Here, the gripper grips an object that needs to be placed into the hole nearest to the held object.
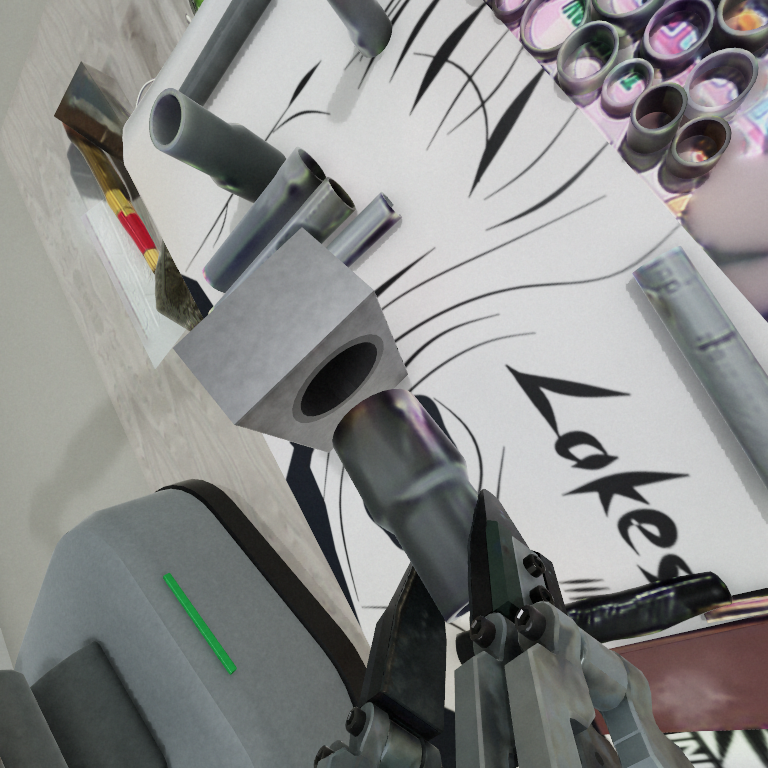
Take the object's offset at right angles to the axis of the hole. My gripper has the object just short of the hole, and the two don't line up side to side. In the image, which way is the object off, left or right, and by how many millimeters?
Left, 2 mm
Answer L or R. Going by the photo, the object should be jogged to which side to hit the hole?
R
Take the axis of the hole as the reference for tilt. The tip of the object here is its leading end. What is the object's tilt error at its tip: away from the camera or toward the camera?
The tip is off by 17° away from the camera.
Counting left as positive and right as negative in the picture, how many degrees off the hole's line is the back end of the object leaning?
8°
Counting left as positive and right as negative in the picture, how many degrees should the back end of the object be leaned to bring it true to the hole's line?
-8°
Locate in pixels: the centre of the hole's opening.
(340, 380)
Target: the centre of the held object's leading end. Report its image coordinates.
(376, 424)
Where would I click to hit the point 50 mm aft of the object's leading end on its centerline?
(439, 519)
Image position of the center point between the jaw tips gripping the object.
(457, 521)
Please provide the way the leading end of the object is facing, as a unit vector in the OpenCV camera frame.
[-0.49, -0.65, 0.58]
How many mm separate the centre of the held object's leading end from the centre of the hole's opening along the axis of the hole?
28 mm
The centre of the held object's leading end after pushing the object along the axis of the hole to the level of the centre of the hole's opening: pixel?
(336, 384)
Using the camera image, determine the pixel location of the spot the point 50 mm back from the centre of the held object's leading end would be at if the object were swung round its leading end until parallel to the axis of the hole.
(458, 509)
